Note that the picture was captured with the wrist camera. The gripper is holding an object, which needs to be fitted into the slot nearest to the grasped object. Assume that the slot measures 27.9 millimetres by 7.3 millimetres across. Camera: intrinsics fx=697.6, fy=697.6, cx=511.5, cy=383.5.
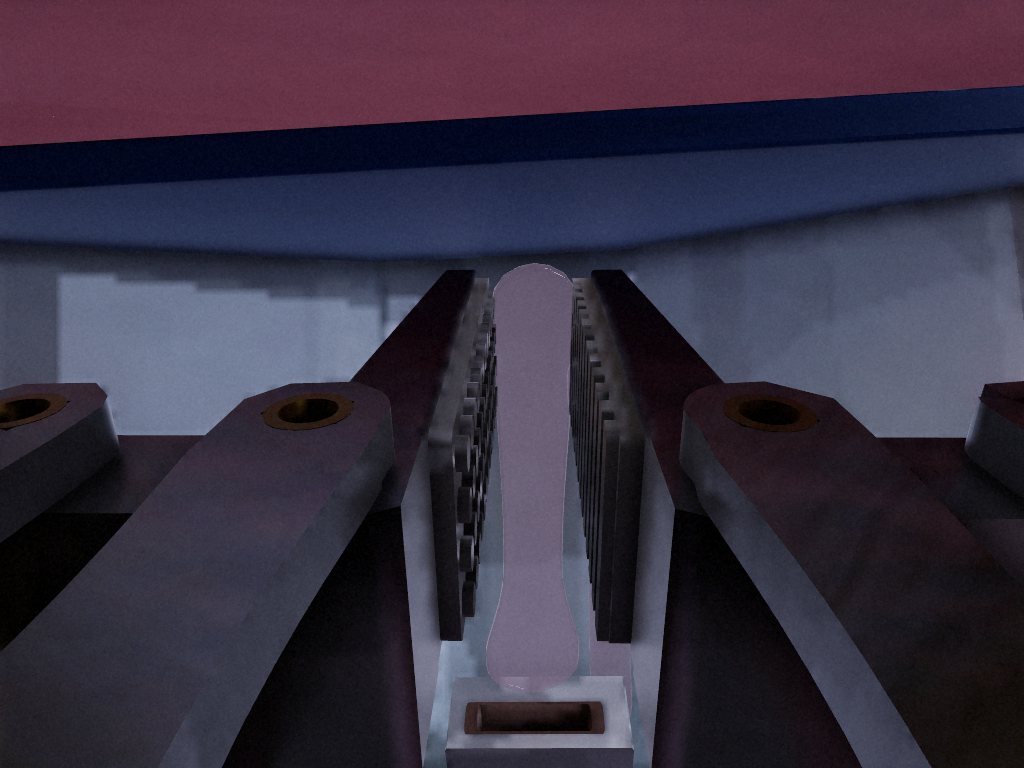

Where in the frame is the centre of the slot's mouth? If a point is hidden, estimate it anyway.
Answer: (534,717)

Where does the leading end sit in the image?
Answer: (532,689)

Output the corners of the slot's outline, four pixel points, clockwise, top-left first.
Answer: (478,704), (590,704), (592,730), (476,731)

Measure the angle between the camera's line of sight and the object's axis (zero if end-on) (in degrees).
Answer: 27

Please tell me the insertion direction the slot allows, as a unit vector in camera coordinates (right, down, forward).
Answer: [0.04, 0.88, 0.46]

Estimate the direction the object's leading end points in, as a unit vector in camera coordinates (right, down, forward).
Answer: [0.02, 0.77, 0.63]

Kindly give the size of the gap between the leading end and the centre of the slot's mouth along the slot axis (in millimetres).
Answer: 1

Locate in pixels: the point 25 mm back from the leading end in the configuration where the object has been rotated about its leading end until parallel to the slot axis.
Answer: (529,617)

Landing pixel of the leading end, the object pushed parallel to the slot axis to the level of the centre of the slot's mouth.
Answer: (532,691)

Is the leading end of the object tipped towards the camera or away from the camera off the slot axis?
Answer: away

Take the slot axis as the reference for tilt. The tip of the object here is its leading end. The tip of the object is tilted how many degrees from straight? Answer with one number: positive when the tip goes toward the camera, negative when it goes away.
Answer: -12°

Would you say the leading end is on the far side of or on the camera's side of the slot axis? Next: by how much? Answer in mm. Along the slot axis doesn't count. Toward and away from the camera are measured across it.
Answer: 7 mm to the far side

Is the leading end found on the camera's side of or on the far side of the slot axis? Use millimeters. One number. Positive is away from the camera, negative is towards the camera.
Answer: 7

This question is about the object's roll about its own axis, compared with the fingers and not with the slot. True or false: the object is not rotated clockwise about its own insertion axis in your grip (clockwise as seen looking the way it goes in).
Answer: True

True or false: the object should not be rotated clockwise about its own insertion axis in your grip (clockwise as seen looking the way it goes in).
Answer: False

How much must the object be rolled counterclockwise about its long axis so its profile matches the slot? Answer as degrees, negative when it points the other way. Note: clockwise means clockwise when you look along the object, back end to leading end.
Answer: -4

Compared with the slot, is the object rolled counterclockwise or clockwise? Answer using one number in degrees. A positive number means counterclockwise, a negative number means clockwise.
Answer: 4

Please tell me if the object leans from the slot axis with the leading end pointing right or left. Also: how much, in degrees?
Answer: 1 degree left
